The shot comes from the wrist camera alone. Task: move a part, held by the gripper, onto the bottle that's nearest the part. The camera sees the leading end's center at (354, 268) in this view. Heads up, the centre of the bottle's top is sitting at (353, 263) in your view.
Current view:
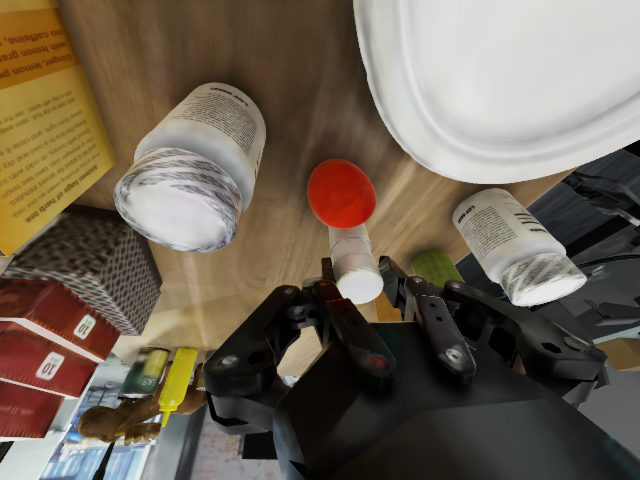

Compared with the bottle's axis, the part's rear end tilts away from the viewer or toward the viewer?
Toward

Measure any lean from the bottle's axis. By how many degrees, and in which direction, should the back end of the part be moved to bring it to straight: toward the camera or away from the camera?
13°, away from the camera

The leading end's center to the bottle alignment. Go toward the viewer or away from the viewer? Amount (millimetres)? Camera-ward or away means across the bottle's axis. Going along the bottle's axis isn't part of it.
1.9 mm away

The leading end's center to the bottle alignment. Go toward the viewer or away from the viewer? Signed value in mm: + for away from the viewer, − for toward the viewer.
1.9

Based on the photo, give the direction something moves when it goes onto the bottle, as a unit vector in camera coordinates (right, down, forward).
[-0.05, -0.74, 0.67]

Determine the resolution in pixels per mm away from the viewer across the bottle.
0.8

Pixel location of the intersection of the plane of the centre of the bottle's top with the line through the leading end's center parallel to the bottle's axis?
(353, 262)
